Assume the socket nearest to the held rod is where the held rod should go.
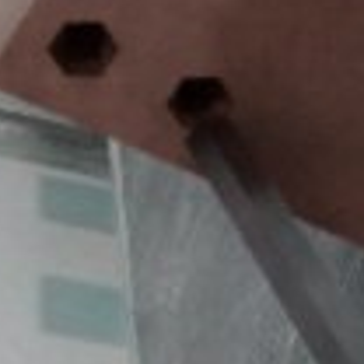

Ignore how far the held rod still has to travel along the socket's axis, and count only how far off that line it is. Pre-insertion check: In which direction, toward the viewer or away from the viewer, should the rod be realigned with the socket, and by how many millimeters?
Toward the viewer, 2 mm

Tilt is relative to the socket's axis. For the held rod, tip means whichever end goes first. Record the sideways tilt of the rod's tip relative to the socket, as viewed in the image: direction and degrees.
Left, 12.9°

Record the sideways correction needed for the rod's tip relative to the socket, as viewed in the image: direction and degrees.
Right, 12.9°

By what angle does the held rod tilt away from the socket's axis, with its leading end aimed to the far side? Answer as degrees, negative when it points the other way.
-4.2

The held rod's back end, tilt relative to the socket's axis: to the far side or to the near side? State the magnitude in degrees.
4.2 deg to the far side

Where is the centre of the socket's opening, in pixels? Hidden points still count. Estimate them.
(200, 103)

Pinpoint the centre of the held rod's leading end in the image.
(211, 136)

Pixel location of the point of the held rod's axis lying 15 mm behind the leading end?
(270, 231)

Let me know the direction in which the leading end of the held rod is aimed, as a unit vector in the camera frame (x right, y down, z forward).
[-0.47, -0.46, 0.76]

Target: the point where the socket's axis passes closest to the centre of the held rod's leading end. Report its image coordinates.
(203, 117)

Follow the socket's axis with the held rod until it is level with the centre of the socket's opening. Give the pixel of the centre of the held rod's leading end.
(208, 122)
